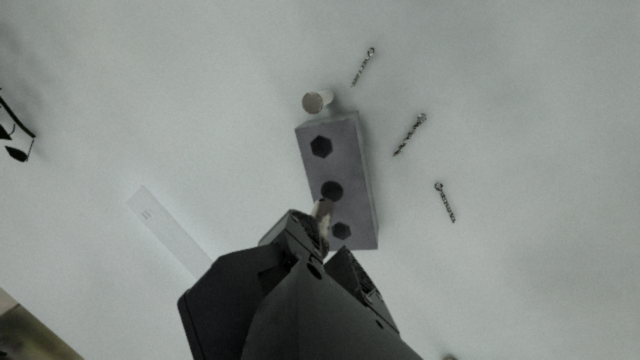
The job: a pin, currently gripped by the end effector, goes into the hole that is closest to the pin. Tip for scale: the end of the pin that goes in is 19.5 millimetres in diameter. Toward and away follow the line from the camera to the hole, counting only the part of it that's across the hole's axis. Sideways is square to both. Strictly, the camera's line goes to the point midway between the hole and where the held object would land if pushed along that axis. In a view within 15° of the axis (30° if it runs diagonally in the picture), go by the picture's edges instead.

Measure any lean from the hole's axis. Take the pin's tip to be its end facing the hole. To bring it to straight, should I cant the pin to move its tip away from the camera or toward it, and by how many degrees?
Tip toward the camera, 4°
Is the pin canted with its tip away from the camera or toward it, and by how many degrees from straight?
Tip away from the camera, 4°
